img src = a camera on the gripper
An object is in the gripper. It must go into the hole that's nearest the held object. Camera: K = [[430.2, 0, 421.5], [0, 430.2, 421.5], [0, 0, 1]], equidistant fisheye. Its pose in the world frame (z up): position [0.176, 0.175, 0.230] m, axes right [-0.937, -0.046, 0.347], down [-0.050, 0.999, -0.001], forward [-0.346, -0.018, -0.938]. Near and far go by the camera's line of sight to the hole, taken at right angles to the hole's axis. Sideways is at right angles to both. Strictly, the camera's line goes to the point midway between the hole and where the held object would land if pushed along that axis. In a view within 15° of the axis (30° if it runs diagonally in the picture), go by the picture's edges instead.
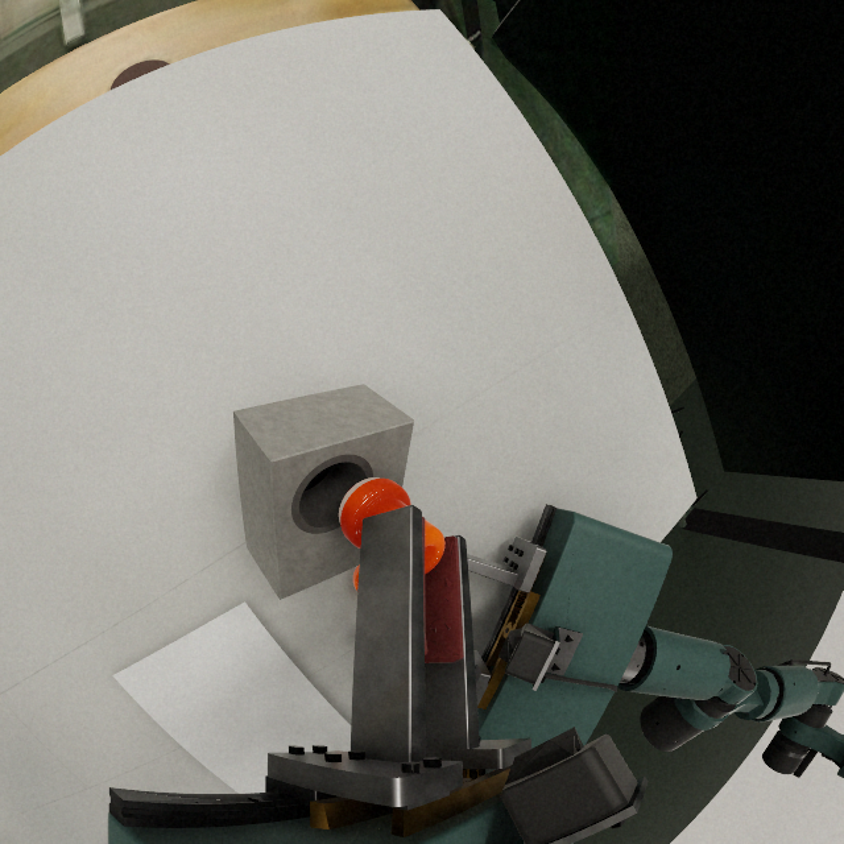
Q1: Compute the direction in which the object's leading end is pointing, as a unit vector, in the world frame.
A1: [0.34, -0.30, -0.89]

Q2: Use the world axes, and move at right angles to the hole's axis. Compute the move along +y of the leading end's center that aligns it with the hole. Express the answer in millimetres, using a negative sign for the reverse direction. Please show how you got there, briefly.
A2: Move right ≈ -5.6 mm, along [-0.71, -0.70, 0.01]
Move farther from the camera ≈ -10.7 mm, along [-0.57, 0.56, -0.61]
y: -5.6 × -0.7 + -10.7 × 0.56 = -2.1 mm
=> -2.1

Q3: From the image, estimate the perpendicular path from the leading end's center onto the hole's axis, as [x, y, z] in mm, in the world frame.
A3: [10.0, -2.0, 6.5]

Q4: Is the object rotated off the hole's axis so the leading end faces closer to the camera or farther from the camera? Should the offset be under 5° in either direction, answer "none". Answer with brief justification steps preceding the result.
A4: If it were straight, the object would be seen about 54° from end-on
It's seen about 44° from end-on
Its tail end leans 54 - 44 = 10° closer to the camera, so its leading end points farther from the camera
=> Farther

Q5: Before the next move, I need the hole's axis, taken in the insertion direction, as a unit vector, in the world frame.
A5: [0.42, -0.44, -0.79]

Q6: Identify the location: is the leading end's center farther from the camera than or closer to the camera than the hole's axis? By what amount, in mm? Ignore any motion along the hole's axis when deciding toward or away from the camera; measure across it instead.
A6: 10.7 mm farther

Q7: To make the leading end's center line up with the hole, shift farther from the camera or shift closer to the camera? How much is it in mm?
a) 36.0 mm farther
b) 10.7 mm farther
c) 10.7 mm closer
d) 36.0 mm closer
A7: c

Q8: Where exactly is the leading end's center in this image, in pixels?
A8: [364, 504]

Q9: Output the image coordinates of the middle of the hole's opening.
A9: [334, 496]

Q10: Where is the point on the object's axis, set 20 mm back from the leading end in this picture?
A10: [397, 532]

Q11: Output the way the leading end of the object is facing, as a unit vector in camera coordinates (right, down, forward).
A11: [-0.62, -0.31, 0.72]

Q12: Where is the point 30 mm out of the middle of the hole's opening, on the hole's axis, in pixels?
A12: [387, 552]

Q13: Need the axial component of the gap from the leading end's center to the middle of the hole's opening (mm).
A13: 3.6

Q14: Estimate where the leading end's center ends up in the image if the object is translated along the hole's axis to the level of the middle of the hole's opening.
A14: [358, 498]
